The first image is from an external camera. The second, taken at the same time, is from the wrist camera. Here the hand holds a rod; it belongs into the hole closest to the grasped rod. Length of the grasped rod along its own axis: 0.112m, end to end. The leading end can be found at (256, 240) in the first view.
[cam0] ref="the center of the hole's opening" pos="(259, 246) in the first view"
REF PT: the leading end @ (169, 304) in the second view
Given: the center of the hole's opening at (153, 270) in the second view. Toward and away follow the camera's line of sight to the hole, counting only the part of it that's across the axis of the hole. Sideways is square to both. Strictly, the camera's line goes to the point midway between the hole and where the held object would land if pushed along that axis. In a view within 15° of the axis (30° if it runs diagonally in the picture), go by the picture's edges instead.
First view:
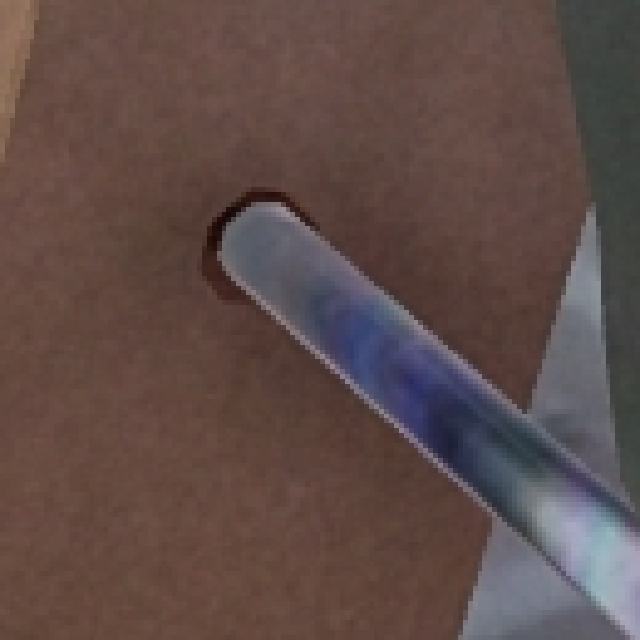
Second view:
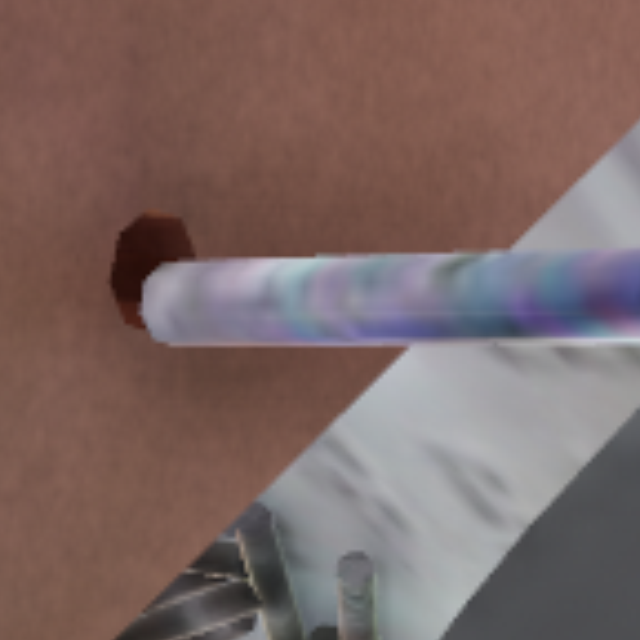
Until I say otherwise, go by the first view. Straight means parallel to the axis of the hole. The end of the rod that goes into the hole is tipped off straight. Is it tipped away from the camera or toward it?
toward
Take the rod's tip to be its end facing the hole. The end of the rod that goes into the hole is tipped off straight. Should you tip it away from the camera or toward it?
away
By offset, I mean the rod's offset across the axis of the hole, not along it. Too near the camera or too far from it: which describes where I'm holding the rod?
Too near the camera.
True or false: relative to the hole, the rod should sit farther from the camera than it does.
True
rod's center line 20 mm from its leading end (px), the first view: (465, 426)
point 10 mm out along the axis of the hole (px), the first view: (345, 330)
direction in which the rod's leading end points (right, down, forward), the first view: [-0.50, -0.44, 0.75]
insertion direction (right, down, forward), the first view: [-0.42, -0.41, 0.81]
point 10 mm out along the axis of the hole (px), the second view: (281, 284)
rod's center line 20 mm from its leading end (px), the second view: (434, 299)
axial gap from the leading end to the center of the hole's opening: 1.6 mm
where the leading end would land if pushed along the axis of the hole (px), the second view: (149, 301)
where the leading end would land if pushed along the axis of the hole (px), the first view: (242, 227)
